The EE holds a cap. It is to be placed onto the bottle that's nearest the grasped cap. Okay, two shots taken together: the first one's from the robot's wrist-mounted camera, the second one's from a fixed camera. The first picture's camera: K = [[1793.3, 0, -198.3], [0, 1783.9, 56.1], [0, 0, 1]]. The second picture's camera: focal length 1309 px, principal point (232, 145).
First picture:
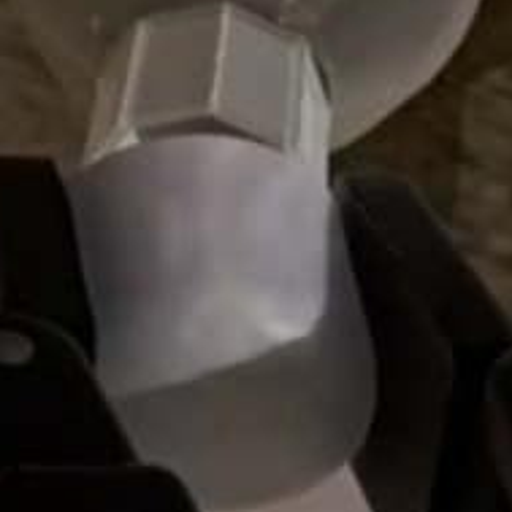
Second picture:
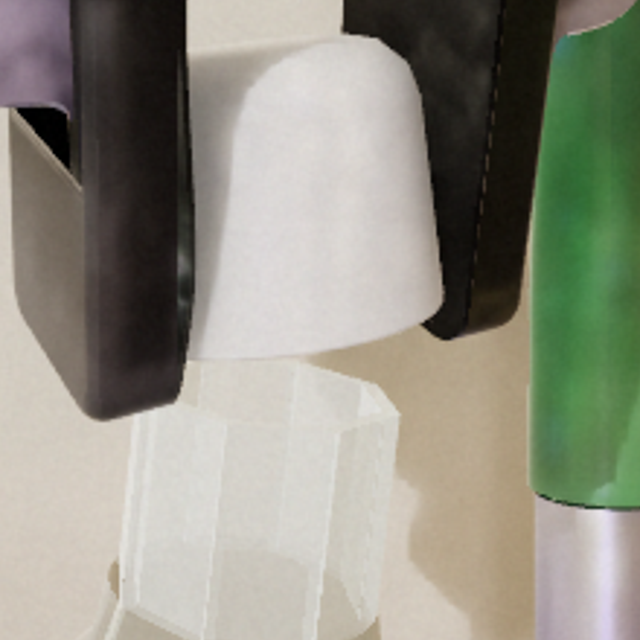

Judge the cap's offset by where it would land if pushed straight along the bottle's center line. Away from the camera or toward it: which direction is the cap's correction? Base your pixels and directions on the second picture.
Toward the camera.

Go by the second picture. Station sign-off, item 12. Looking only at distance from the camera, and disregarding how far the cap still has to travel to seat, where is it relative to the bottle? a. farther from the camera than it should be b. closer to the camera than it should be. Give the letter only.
a

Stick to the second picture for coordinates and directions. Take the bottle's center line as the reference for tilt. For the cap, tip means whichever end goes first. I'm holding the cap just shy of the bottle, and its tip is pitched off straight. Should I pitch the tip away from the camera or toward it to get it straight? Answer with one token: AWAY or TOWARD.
TOWARD

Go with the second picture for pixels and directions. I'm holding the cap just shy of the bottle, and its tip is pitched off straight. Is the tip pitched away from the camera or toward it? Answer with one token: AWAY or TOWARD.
AWAY
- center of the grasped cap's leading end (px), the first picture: (187, 246)
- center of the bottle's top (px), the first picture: (198, 200)
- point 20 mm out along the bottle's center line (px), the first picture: (179, 340)
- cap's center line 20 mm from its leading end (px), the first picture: (215, 411)
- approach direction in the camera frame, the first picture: [0.26, -0.55, 0.80]
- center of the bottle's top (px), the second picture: (266, 389)
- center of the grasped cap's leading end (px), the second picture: (276, 313)
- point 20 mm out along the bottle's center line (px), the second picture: (291, 160)
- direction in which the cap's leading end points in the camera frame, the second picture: [0.11, 0.99, 0.12]
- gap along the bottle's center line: 6.5 mm
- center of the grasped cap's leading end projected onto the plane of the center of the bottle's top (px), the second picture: (268, 387)
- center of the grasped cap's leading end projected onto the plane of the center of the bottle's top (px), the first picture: (193, 204)

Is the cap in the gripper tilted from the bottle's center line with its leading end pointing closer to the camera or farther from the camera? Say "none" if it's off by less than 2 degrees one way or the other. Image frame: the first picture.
closer

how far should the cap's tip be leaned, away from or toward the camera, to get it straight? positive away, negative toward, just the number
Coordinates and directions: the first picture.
+4.0°
